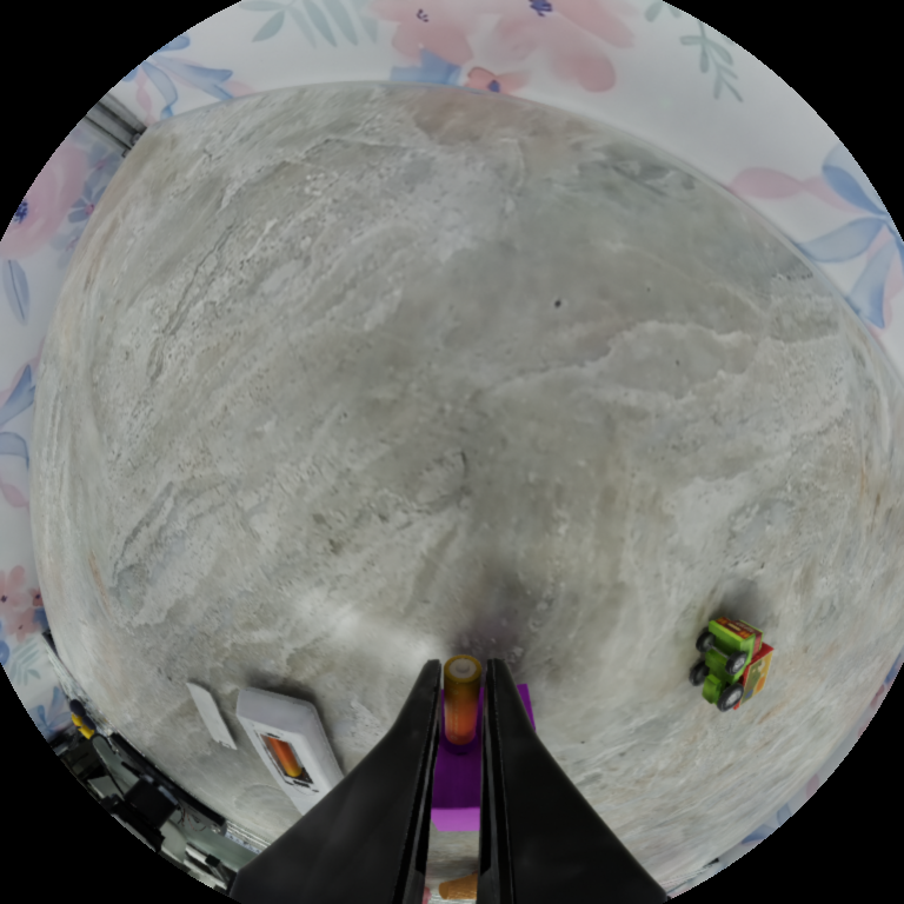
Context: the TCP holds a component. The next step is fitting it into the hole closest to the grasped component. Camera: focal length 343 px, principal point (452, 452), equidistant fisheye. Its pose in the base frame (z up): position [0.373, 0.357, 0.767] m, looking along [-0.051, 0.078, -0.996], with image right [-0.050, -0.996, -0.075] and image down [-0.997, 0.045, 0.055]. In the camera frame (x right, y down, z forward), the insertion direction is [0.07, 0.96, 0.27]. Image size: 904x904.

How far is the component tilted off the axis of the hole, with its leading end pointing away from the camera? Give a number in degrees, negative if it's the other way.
1.4
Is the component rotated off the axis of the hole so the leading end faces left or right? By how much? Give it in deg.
Left, 3.6 deg
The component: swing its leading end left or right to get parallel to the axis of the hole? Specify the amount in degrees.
Right, 3.6 deg
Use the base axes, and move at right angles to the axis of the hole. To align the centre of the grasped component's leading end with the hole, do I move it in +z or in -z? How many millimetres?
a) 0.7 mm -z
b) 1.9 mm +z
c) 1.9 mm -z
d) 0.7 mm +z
b
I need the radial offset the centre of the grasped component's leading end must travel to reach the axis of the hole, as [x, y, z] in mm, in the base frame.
[-0.4, 0.2, 1.9]
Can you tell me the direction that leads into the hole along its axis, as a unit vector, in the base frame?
[-0.97, 0.00, -0.22]
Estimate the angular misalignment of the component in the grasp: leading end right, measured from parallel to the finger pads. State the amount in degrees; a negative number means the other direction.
0.0
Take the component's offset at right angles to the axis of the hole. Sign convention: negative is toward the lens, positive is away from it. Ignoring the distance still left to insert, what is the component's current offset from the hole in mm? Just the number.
2.0
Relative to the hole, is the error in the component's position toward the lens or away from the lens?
Away from the lens
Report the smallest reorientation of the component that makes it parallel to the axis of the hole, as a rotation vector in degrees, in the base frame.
[-1, 1, 4]
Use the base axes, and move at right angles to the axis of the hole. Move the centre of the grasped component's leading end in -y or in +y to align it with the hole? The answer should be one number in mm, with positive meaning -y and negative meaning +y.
-0.2
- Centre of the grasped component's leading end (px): (460, 733)
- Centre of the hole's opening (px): (459, 740)
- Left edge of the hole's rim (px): (441, 741)
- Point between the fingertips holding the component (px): (462, 675)
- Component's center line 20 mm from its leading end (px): (461, 708)
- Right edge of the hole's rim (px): (478, 738)
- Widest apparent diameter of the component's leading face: 30 px
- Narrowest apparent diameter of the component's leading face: 24 px
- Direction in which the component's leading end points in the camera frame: [0.00, 0.96, 0.29]
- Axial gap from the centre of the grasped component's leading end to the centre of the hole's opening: 1.6 mm
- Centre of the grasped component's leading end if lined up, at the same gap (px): (459, 738)
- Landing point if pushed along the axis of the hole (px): (460, 735)
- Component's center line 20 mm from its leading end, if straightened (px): (457, 707)
